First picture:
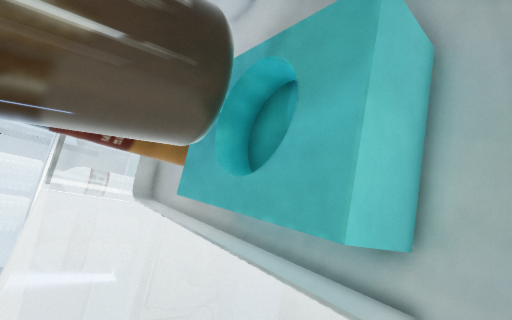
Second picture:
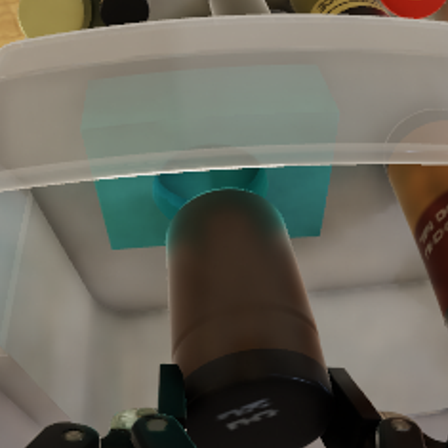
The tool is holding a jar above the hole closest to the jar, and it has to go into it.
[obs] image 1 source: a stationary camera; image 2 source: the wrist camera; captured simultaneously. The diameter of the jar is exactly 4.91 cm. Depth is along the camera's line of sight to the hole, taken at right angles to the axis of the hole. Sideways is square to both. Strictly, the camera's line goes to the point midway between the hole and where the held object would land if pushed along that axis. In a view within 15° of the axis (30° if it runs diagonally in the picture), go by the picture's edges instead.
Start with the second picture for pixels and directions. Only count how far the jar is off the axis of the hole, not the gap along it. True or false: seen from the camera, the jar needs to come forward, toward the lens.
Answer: True
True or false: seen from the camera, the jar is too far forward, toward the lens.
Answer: False
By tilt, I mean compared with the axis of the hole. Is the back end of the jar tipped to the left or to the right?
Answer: right
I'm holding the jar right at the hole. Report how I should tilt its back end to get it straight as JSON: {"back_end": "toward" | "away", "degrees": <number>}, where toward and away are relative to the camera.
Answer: {"back_end": "away", "degrees": 9}
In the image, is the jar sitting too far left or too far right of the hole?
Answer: Right
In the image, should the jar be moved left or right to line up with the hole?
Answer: Left
